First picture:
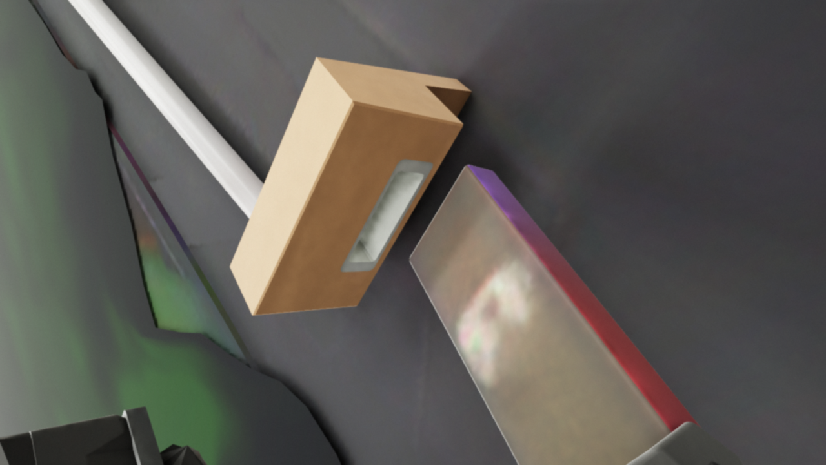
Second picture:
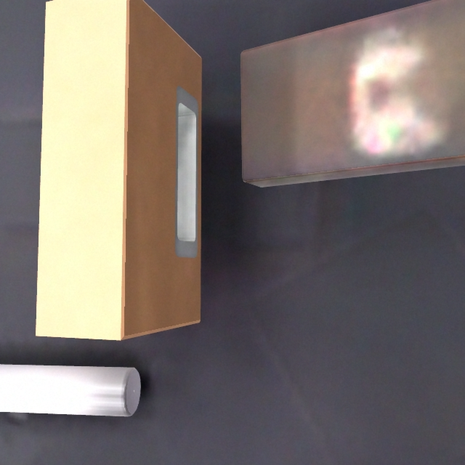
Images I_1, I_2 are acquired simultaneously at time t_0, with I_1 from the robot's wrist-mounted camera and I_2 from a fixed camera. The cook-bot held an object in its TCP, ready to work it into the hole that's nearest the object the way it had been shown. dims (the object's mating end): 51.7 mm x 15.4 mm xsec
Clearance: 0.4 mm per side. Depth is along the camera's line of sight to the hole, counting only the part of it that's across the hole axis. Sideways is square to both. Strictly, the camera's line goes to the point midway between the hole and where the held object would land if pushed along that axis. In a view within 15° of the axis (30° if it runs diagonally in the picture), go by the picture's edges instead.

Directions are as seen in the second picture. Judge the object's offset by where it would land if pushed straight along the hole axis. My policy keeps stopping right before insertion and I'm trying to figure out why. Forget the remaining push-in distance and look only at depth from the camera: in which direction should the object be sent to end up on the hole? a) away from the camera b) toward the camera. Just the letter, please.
b
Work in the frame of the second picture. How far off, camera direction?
14 mm too far from the camera.
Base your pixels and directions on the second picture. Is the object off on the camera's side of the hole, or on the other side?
the other side
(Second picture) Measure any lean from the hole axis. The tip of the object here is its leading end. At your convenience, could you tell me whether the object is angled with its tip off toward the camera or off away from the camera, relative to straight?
Away
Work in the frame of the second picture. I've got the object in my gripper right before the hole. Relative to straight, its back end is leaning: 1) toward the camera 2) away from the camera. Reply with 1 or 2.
1
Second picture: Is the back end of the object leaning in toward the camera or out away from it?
toward
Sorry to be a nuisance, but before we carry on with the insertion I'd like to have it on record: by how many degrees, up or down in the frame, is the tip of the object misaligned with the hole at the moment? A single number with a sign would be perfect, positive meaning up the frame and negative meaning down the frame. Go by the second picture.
-3°
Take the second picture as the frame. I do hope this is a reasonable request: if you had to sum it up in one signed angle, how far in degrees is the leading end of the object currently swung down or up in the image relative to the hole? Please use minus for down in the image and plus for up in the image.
-3°
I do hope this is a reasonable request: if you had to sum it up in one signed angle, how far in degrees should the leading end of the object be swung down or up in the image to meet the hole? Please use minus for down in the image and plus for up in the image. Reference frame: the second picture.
+3°
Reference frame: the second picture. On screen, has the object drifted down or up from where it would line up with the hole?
Up
